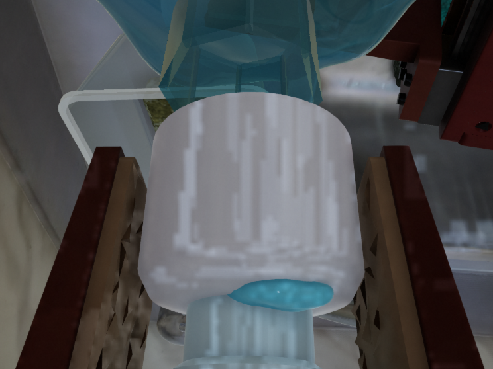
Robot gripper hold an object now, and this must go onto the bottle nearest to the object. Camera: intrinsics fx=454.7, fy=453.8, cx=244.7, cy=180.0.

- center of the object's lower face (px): (251, 155)
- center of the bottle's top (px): (241, 93)
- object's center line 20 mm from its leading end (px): (250, 278)
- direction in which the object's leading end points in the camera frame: [0.01, -0.88, 0.48]
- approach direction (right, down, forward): [0.02, -0.81, 0.58]
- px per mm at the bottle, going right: 6.4
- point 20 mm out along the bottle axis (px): (237, 200)
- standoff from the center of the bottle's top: 7.1 mm
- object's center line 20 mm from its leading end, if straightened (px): (249, 272)
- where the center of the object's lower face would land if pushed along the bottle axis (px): (252, 122)

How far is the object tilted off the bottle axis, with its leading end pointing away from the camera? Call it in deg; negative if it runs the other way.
-7

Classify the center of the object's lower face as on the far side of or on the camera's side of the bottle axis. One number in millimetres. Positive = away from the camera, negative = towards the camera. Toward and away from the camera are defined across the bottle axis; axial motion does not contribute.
6.5

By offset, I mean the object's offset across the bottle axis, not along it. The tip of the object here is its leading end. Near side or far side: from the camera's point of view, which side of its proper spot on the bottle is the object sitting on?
Far side
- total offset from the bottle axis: 6.8 mm
